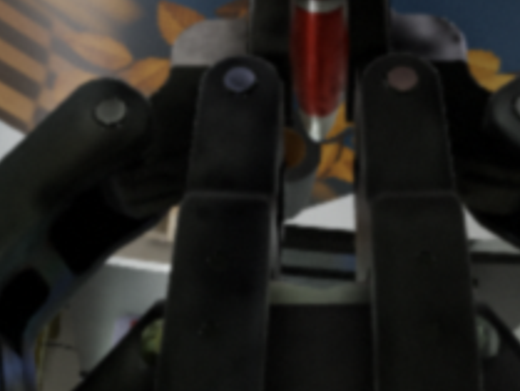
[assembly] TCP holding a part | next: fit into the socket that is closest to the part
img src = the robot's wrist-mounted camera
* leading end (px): [318, 135]
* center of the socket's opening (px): [281, 147]
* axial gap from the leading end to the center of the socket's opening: 11.1 mm
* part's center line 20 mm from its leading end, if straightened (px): [330, 90]
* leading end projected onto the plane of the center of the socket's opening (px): [312, 156]
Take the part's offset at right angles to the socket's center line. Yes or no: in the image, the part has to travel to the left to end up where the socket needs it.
Yes
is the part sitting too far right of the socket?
yes
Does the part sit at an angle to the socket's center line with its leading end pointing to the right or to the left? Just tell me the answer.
right
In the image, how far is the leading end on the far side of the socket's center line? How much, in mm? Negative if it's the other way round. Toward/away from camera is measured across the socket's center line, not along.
-0.6
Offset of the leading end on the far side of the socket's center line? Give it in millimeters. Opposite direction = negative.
-0.6
